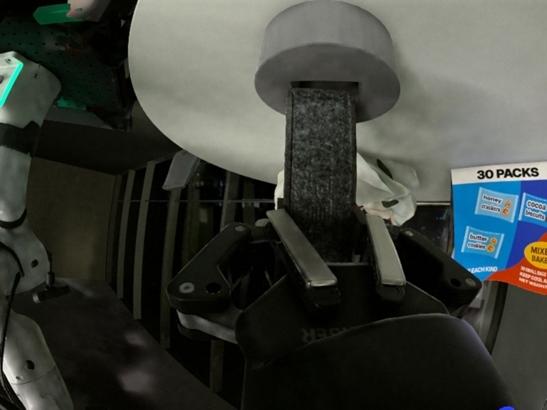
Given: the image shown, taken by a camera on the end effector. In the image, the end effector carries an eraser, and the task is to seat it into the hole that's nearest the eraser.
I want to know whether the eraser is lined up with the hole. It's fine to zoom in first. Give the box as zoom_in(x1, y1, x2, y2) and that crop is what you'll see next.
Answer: zoom_in(210, 50, 440, 280)
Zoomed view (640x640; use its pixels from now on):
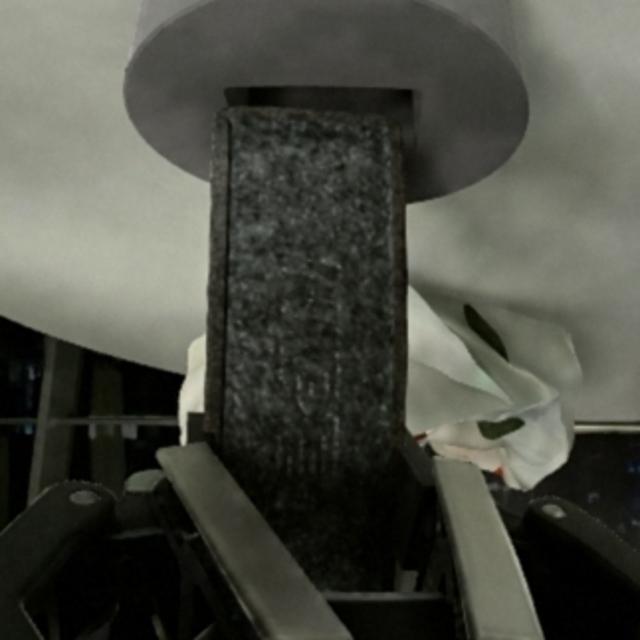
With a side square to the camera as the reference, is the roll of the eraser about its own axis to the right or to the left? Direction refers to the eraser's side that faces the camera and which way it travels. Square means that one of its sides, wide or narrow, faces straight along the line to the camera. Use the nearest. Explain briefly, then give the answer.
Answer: Across its leading end, its midline runs from x=219, y=128 to x=384, y=137
Square to the camera, that would run from x=220, y=132 to x=385, y=133
So it's rolled about 6° to the right
=> Right
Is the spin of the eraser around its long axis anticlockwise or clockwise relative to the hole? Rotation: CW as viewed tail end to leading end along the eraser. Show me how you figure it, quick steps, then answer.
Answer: Across its leading end, its midline runs from x=219, y=128 to x=384, y=137
Matched to the hole, that would run from x=221, y=134 to x=386, y=131
So it's rolled about 11° clockwise
=> Clockwise
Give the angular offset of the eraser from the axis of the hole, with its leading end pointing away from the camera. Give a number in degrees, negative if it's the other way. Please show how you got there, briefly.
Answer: Leading end at x=302, y=131
50 mm back along its center line: x=303, y=308
If it were straight, that would be at x=292, y=301
The difference has a component of 8.4 px further from the camera
At about 1.22 px/mm, that's 8.4 / 1.22 = 6.9 mm
Its tail end leans asin(6.9 / 50) = 8° that way, so its leading end points nearer to the camera
=> -8
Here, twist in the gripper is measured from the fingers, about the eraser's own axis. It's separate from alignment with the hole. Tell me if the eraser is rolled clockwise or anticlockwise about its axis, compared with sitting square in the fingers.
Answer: Anticlockwise
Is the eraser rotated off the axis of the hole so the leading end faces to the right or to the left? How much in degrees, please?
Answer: Left, 3°
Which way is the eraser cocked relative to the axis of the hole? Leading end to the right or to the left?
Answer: Left
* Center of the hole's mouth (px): x=325, y=122
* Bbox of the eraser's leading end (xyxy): [218, 103, 396, 158]
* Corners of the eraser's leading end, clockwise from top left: x=218, y=103, x=396, y=113, x=373, y=158, x=220, y=150
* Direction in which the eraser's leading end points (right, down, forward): [0.04, -1.00, -0.02]
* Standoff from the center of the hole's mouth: 3.7 mm
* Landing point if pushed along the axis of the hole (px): x=303, y=120
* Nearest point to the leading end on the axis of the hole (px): x=325, y=133
